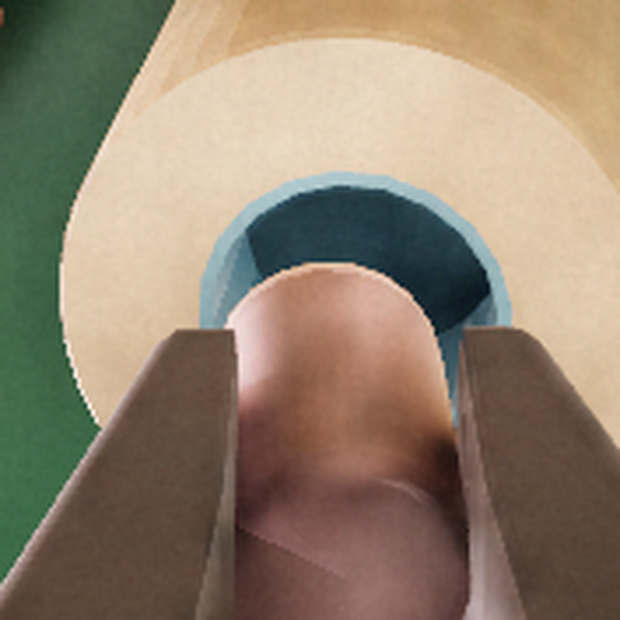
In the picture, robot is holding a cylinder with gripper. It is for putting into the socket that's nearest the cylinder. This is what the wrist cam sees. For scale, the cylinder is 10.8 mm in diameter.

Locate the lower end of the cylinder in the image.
(326, 357)
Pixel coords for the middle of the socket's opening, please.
(354, 317)
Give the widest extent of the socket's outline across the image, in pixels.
285 px
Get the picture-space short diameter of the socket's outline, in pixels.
255 px
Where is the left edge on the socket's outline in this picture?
(215, 281)
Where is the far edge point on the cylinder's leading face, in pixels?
(302, 456)
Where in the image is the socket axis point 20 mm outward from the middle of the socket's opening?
(305, 520)
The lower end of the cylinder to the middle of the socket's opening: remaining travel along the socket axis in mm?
11 mm
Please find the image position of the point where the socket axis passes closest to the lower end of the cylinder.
(330, 417)
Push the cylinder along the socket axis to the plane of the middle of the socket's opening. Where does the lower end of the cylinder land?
(350, 262)
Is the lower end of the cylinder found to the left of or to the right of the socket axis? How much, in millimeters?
Left, 1 mm
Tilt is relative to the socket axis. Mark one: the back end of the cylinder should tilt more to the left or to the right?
left
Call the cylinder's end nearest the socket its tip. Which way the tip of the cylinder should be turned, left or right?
It should be turned to the right.
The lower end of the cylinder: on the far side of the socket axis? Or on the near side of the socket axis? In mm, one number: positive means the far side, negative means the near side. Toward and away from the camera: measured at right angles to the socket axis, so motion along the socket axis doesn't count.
-3
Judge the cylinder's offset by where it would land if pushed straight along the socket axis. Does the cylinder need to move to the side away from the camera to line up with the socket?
Yes
